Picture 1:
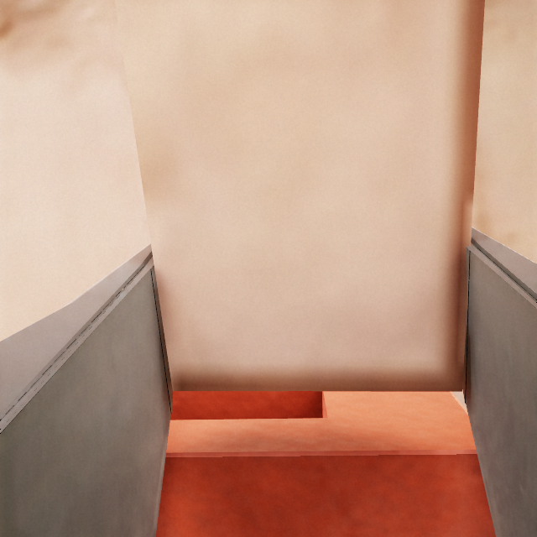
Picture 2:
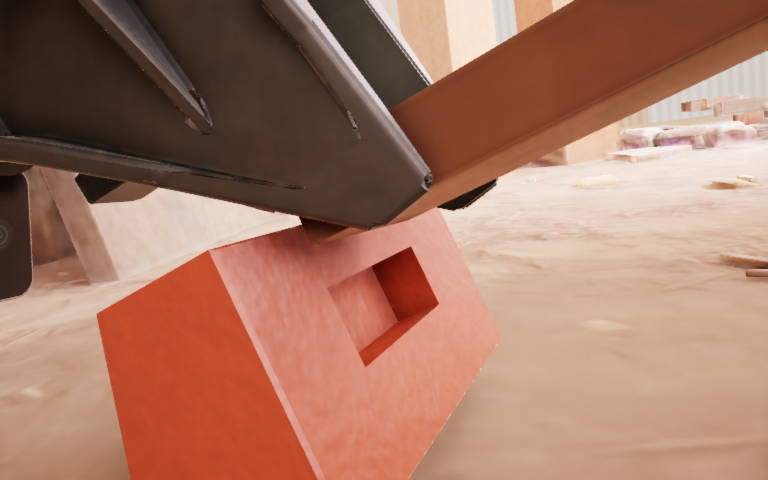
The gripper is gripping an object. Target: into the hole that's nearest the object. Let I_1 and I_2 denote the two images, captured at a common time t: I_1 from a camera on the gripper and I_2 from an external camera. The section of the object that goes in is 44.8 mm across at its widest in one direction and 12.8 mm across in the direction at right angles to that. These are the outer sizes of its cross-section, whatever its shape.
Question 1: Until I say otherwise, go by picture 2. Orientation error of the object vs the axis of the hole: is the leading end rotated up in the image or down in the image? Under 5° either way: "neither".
neither
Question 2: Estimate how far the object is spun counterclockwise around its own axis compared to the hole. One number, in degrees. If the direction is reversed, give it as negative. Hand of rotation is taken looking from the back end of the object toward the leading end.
-2
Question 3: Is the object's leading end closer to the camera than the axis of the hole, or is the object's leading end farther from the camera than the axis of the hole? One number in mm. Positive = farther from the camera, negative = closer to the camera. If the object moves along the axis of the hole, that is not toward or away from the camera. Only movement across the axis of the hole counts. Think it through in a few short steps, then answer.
Picture 2: leading end at (351, 202), hole at (391, 297)
Picture 1: leading end at (314, 381), hole at (202, 402)
Let g be the gap along the axis, d the offset away from picture 2's camera, and s the offset downward in picture 2
s ≈ -21.8 mm
In picture 2 it looks 0.4 mm out along the axis: 0.9 g + 0.43 d + 0.04 s = 0.4
In picture 1 it looks 18.0 mm across the axis (right is positive): -0.99 d + 0.15 s = 18.0
Solving: g = 11.7 mm, d = -21.5 mm
Final answer: -21.5
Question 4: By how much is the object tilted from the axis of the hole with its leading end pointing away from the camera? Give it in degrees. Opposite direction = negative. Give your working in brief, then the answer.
If it were straight, the object would be seen about 65° from end-on
It's seen about 66° from end-on
Its back end leans 66 - 65 = 1° farther from the camera, so its leading end points closer to the camera
Final answer: -1
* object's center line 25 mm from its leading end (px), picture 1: (308, 225)
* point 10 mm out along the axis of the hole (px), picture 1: (200, 354)
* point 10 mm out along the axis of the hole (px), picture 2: (428, 280)
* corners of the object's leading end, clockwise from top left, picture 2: (279, 174), (380, 171), (403, 222), (311, 246)
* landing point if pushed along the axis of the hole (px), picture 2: (305, 227)
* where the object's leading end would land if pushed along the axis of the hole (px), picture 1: (315, 449)
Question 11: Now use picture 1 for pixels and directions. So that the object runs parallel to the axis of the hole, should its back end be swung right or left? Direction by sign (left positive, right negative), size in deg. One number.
-1
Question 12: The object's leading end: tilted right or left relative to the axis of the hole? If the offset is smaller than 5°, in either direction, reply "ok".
ok
